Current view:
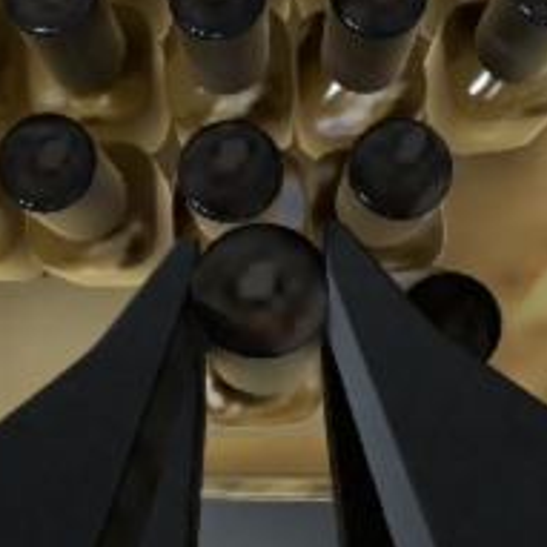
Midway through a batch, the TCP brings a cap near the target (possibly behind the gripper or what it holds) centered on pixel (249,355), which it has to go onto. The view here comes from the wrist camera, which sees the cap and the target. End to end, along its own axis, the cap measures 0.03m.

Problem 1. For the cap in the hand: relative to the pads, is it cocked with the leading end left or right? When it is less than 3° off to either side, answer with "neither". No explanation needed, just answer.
neither
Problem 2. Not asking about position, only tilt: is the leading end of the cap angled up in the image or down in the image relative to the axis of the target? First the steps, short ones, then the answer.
Leading end at (263, 340)
20 mm back along its center line: (262, 307)
If it were straight, that would be at (260, 335)
The difference has a component of 27.6 px up in the image
At about 8.33 px/mm, that's 27.6 / 8.33 = 3.3 mm
Its tail end leans asin(3.3 / 20) = 9° that way, so its leading end points down in the image
Answer: Down
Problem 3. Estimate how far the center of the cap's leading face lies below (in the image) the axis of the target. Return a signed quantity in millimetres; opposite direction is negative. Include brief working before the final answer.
Leading end at (263, 340), target at (249, 355)
Gap along the axis ≈ 3.4 mm
Pushed straight on, it lands at (264, 341)
Its miss has a component of 14.1 px up in the image
Scale that way ≈ 6.87 px/mm
Offset = 14.1 / 6.87 = 2.1 mm
Answer: -2.1
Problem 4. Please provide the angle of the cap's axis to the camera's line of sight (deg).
12°
